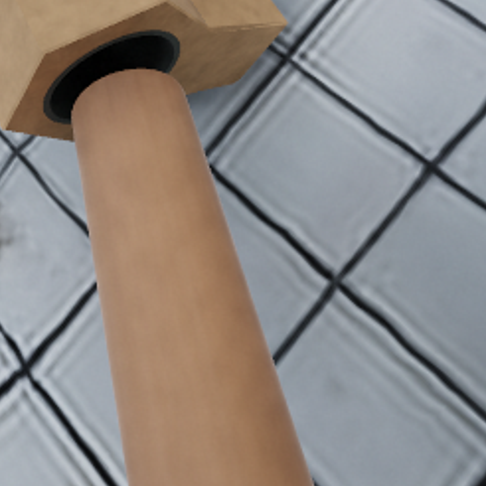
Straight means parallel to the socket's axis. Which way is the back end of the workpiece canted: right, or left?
It's canted left.
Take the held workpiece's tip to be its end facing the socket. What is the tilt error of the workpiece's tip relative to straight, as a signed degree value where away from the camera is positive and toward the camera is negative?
+17°
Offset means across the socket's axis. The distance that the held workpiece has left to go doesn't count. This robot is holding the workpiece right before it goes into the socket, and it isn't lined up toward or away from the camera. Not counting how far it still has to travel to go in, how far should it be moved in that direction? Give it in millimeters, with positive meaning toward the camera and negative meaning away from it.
+2.1 mm
